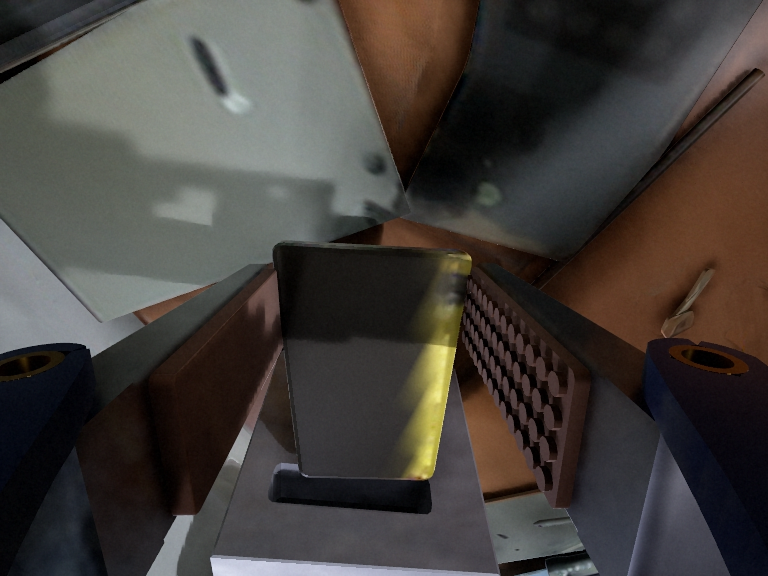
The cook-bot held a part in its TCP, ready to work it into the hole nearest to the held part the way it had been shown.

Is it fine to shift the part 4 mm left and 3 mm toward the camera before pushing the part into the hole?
Not yet. Swing the part's back end 7° right and 14° toward the camera, pivoting on its leading end. Then make that move, and slide it straight in.
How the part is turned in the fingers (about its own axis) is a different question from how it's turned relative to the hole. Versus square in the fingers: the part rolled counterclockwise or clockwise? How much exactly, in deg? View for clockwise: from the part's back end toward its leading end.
0°
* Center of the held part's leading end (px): (366, 473)
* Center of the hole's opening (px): (351, 487)
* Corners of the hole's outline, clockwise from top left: (275, 462), (429, 475), (433, 514), (265, 502)
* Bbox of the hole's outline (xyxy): [265, 462, 433, 514]
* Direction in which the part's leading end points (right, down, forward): [-0.04, 0.96, 0.29]
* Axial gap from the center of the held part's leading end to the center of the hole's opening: 3 mm
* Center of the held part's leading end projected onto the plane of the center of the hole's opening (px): (365, 480)
